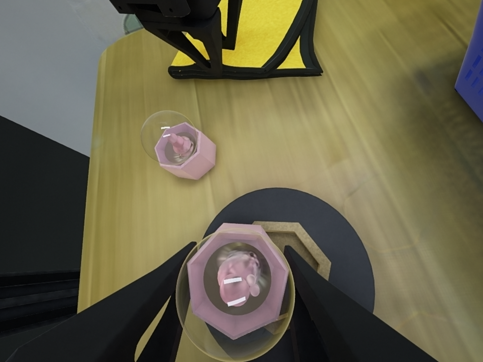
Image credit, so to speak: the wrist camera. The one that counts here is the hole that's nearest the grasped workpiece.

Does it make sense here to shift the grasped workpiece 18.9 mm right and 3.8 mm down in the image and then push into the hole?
Not yet. Swing the grasped workpiece's rear end 14° left and 7° up in the image, pivoting on its leading end. Then make that move, and push it straight in.
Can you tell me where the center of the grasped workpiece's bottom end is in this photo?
(239, 264)
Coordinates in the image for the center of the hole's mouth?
(275, 271)
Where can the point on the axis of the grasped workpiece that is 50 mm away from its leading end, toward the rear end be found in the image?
(236, 289)
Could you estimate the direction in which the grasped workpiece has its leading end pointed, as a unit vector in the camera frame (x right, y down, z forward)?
[0.02, 0.22, 0.98]
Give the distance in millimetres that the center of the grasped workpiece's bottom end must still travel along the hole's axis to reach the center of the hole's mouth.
Hard to tell from nearly end-on: about 1 to 16 mm. A look from the side would settle it.
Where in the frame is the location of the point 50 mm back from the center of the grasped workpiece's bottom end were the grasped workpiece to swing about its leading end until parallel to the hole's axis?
(203, 270)
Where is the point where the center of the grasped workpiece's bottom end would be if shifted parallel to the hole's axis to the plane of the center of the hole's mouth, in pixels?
(244, 263)
